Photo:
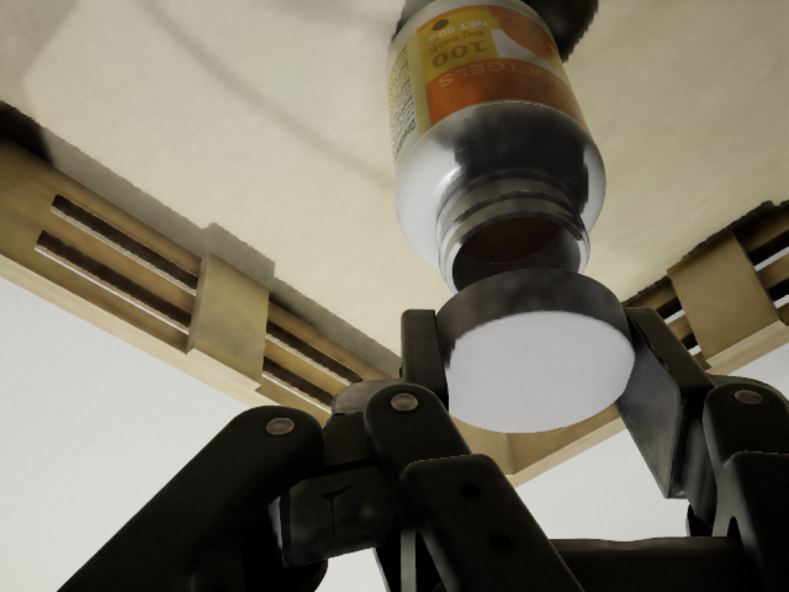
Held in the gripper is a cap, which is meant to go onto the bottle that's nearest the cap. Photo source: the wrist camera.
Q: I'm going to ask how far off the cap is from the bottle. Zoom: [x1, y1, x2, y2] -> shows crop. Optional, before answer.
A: [290, 0, 750, 460]
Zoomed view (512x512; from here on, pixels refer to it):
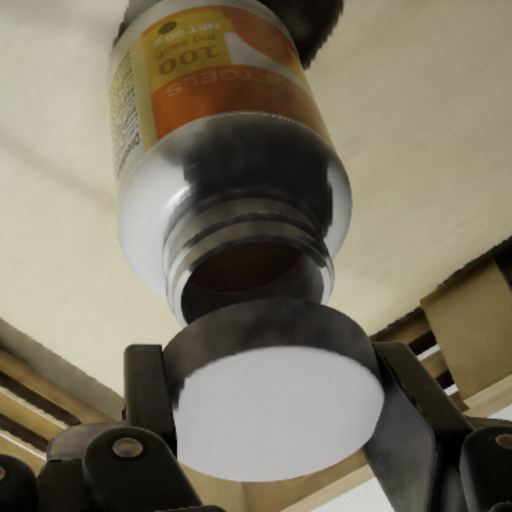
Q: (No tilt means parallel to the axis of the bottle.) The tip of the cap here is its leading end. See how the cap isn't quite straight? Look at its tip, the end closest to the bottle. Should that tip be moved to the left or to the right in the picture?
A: Left
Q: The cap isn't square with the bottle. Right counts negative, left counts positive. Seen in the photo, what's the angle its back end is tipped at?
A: 2.7°
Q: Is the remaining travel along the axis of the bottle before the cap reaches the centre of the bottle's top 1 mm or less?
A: no
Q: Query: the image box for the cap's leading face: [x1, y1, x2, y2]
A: [153, 297, 374, 437]
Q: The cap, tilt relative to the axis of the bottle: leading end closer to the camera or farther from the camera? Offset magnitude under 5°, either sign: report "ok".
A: ok
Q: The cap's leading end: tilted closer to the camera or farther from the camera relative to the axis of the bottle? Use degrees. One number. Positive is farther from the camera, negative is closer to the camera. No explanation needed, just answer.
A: -3.1
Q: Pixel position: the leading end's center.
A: (262, 373)
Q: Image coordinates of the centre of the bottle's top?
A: (252, 298)
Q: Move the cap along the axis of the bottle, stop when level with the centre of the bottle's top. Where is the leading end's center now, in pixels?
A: (237, 260)
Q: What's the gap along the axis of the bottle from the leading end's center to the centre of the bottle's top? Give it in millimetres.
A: 33 mm
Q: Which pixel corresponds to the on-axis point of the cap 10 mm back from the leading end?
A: (270, 417)
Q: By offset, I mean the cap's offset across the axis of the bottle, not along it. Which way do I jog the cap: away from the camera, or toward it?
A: away
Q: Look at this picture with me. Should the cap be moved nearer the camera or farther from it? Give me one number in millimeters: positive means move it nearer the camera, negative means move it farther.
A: -12 mm
